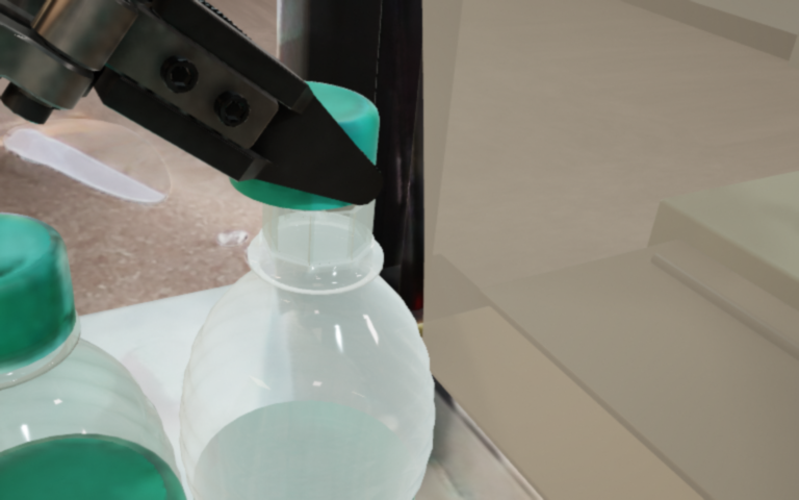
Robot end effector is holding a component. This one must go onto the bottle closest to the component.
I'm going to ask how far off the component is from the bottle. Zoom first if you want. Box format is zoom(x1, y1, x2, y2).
zoom(150, 40, 450, 340)
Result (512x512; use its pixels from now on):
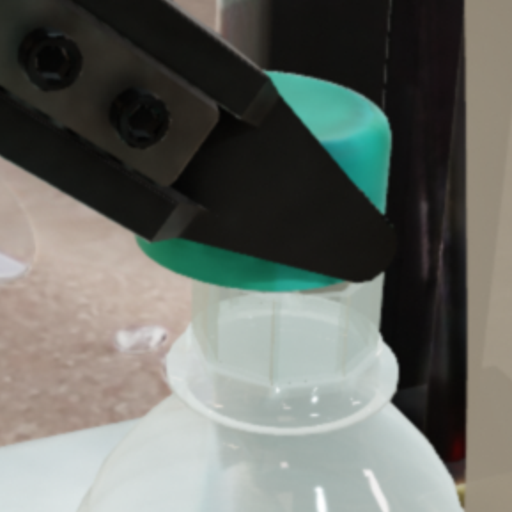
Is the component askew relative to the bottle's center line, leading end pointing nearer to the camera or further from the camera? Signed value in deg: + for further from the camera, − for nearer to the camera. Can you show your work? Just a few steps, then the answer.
If it were straight, the component would be seen about 65° from end-on
It's seen about 66° from end-on
Its tail end leans 66 - 65 = 1° further from the camera, so its leading end points nearer to the camera
So: -1
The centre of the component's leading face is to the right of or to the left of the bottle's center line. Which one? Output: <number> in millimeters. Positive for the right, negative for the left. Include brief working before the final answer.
Leading end at [258, 239], bottle at [288, 258]
Gap along the axis ≈ 5.5 mm
Pushed straight on, it lands at [257, 278]
Its miss has a component of 30.3 px to the left
Scale that way ≈ 7.7 px/mm
Offset = 30.3 / 7.7 = 3.9 mm
So: -3.9
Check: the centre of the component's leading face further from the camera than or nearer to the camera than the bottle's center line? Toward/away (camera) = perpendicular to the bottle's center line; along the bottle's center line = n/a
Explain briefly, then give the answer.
Leading end at [258, 239], bottle at [288, 258]
Gap along the axis ≈ 5.5 mm
Pushed straight on, it lands at [257, 278]
Its miss has a component of 21.3 px nearer to the camera
Scale that way ≈ 3.41 px/mm
Offset = 21.3 / 3.41 = 6.2 mm
So: nearer
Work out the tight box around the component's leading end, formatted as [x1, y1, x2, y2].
[134, 192, 378, 293]
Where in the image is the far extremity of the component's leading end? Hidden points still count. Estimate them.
[261, 192]
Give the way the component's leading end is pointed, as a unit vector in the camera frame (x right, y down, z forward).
[-0.12, 0.87, 0.48]
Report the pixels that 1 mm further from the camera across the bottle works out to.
3.3
